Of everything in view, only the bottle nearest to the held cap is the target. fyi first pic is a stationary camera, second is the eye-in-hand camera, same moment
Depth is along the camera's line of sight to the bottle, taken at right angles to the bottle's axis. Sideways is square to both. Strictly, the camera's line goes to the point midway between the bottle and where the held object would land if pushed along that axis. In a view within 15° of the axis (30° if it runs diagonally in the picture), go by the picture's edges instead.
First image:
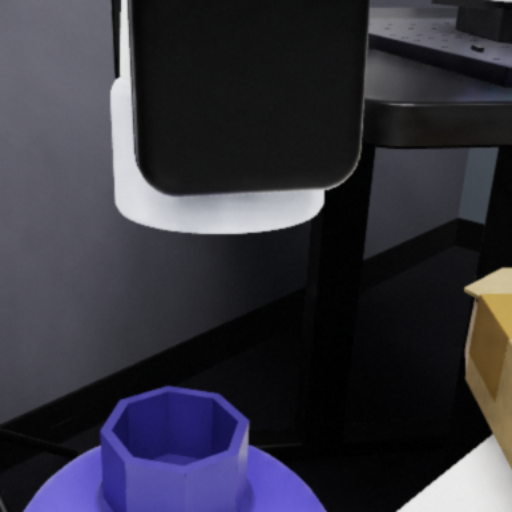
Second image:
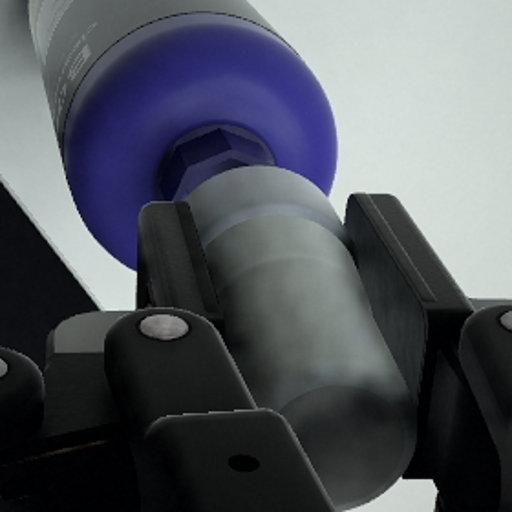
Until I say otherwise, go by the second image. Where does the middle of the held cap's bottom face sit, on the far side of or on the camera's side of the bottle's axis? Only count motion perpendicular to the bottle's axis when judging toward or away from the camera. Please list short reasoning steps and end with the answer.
The second image: leading end at (251, 247), bottle at (228, 206)
The first image: leading end at (218, 204), bottle at (176, 425)
Let g be the gap along the axis, d the offset away from the second image's camera, and s the offset to the right in the second image
s ≈ 0.0 mm
In the second image it looks 6.7 mm out along the axis: 0.41 g + 0.91 d = 6.7
In the first image it looks 26.4 mm out along the axis: 0.82 g - 0.33 d - 0.46 s = 26.4
Solving: g = 29.8 mm, d = -6.0 mm
Answer: Camera's side
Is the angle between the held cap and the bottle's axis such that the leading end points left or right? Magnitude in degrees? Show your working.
Leading end at (251, 247)
50 mm back along its center line: (330, 440)
If it were straight, that would be at (353, 434)
The difference has a component of 23.2 px left
At about 9.56 px/mm, that's 23.2 / 9.56 = 2.4 mm
Its back end leans asin(2.4 / 50) = 3° that way, so its leading end points right
Answer: Right, 3°
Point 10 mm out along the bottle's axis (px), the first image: (176, 359)
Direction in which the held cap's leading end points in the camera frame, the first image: [0.01, 0.94, 0.35]
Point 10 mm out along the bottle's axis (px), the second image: (241, 229)
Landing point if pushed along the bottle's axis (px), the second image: (212, 175)
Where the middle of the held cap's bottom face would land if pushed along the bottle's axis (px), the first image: (213, 410)
